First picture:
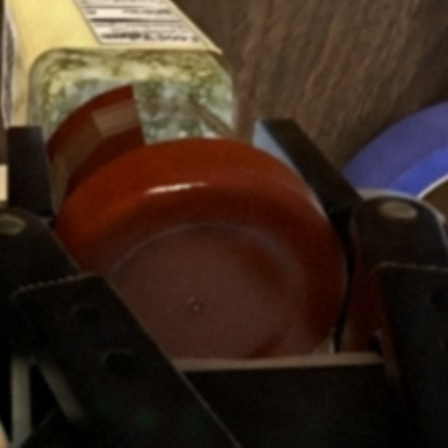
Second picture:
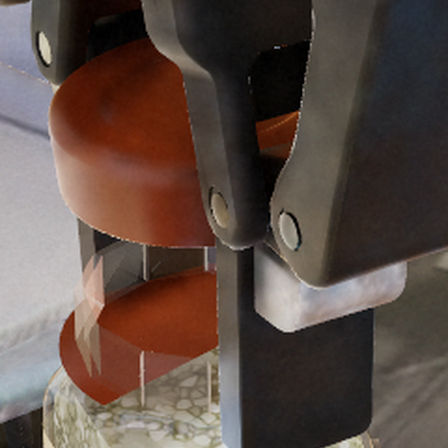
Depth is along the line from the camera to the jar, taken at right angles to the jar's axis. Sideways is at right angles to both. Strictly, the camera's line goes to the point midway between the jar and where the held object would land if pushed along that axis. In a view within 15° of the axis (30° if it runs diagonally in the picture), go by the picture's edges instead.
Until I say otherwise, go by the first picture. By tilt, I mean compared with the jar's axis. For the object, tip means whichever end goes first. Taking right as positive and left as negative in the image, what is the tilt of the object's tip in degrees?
5°
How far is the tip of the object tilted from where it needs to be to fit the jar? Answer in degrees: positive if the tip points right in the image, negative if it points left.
+5°
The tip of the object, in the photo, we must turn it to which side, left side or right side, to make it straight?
left
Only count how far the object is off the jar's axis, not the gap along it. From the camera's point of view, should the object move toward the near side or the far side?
Toward the far side.
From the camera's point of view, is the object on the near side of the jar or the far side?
The near side.
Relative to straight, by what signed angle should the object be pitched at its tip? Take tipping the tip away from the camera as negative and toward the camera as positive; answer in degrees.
-3°
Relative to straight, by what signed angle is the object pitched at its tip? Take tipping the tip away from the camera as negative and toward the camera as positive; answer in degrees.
+3°
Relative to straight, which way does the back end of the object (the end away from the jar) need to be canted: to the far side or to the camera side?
Camera side
